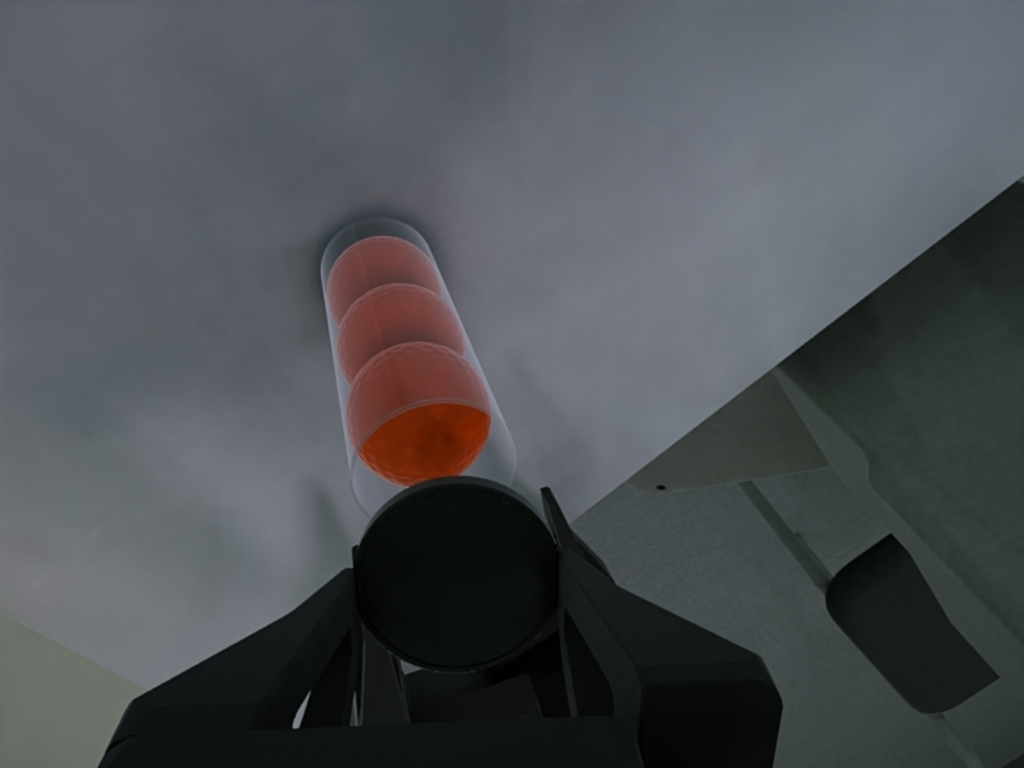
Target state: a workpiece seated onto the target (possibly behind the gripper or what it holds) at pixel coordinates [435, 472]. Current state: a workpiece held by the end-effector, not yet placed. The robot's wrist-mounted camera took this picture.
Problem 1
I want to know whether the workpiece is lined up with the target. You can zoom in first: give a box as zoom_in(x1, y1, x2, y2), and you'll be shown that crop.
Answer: zoom_in(210, 330, 600, 720)
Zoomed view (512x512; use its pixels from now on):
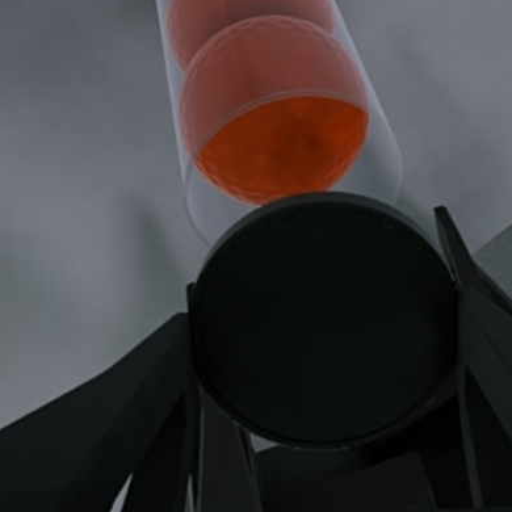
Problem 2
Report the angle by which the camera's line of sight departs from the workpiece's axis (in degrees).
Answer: 28°
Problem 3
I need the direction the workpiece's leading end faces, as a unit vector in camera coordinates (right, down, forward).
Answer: [-0.07, -0.26, 0.96]
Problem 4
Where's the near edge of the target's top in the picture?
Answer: (271, 97)
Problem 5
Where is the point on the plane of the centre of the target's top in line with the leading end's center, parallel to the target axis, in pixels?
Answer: (286, 178)
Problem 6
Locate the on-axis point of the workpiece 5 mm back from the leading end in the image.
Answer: (325, 331)
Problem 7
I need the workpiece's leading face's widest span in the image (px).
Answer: 269 px
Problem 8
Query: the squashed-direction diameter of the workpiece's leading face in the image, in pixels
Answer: 242 px
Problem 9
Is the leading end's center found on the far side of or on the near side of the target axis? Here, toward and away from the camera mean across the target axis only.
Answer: Near side
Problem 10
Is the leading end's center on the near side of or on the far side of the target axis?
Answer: Near side
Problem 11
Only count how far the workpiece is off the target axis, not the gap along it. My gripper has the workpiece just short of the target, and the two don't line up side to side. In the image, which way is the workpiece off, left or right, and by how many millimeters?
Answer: Left, 1.5 mm
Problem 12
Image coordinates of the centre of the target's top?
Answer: (296, 186)
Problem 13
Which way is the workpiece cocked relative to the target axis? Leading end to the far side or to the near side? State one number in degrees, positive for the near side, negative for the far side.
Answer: -19
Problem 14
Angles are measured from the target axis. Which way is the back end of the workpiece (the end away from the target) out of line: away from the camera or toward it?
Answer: Toward it
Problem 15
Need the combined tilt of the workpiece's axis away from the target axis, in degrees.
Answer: 20°
